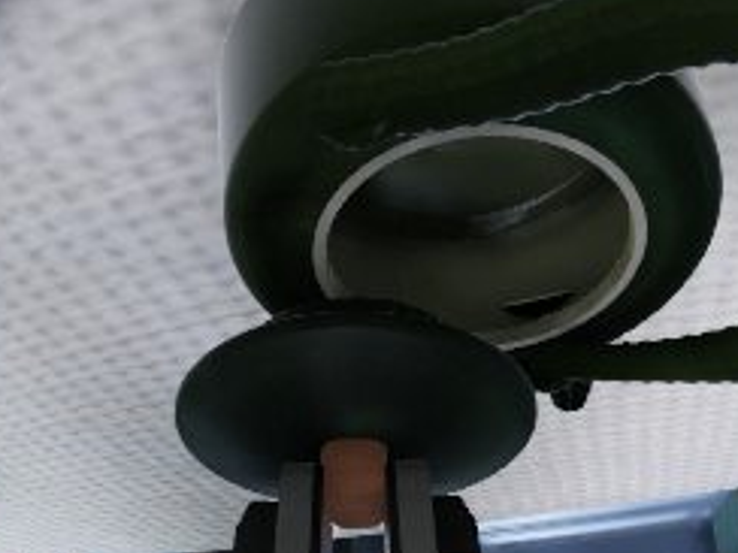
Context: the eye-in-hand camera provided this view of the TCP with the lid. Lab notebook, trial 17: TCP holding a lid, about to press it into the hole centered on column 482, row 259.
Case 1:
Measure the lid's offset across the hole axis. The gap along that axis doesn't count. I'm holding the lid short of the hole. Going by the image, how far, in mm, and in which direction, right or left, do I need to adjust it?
23.2 mm, right
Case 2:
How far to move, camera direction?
15.5 mm toward the camera.
